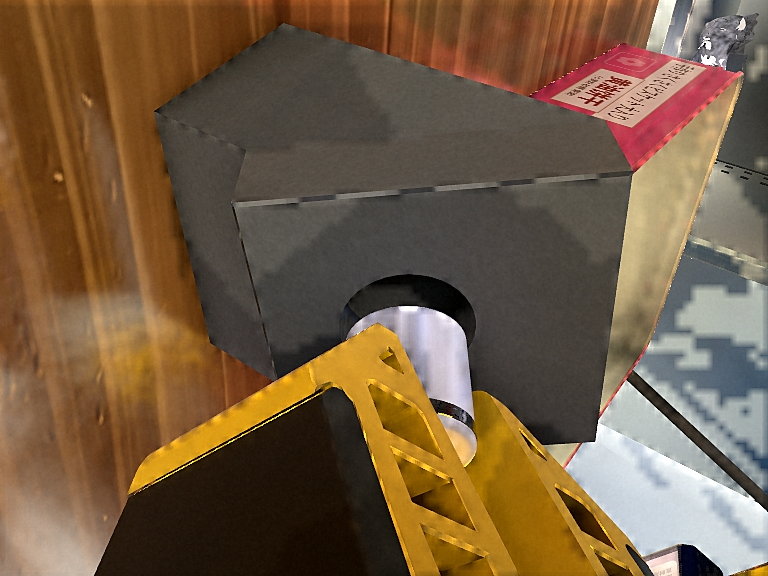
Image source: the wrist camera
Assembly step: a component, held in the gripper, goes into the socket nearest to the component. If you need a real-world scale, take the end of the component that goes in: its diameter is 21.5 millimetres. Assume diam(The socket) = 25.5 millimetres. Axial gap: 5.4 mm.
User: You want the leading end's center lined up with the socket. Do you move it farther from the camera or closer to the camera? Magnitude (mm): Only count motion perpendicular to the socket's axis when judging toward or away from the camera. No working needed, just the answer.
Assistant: Farther, 1.7 mm
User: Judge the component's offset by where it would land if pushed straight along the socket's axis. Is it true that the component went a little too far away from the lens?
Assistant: No
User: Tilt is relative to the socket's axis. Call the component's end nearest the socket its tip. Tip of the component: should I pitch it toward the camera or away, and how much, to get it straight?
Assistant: Away, 11°
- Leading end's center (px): (405, 341)
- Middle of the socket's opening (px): (407, 328)
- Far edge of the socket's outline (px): (409, 377)
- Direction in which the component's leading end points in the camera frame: [-0.01, -0.76, 0.65]
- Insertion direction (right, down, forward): [-0.01, -0.62, 0.78]
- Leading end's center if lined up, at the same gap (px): (408, 348)
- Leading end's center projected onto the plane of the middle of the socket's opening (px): (404, 321)
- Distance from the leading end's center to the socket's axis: 1.8 mm
